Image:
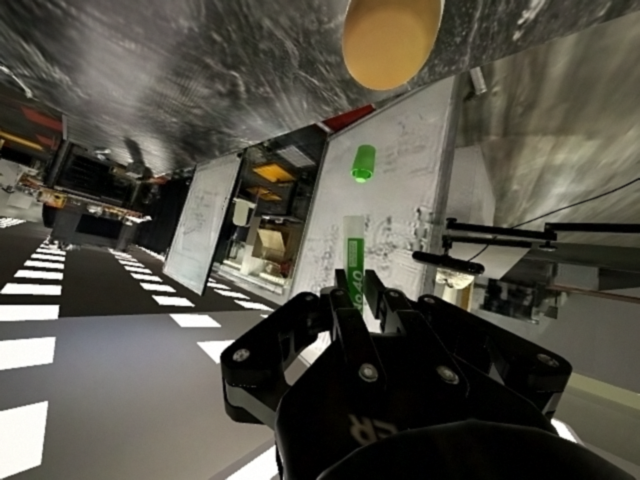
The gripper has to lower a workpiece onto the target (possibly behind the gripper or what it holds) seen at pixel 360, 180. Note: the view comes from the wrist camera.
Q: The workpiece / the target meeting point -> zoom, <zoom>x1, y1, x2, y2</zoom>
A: <zoom>310, 150, 410, 250</zoom>
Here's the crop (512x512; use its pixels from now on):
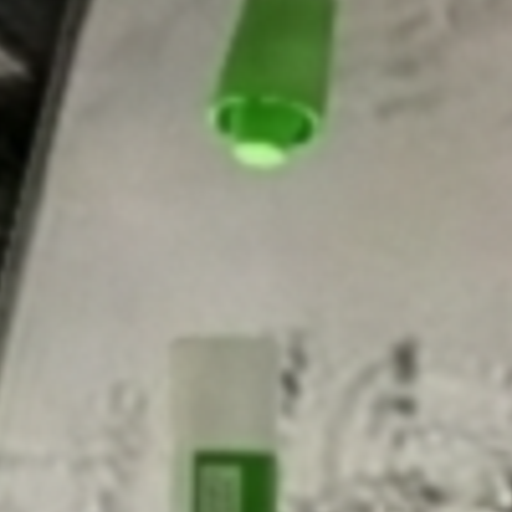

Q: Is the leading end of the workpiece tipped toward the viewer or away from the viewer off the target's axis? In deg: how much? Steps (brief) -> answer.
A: If it were straight, the workpiece would be seen about 75° from end-on
It's seen about 80° from end-on
Its tail end leans 80 - 75 = 5° away from the viewer, so its leading end points toward the viewer
So: Toward, 5°
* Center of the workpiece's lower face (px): [224, 343]
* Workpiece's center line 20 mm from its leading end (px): [223, 465]
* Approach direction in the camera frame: [0.22, -0.97, 0.13]
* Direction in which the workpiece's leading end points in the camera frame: [0.02, -1.00, 0.06]
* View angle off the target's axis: 65°

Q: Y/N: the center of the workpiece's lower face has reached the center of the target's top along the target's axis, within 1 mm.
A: No
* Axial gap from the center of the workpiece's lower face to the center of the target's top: 31.9 mm
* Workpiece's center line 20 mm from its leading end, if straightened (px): [200, 461]
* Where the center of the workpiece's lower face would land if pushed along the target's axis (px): [262, 162]
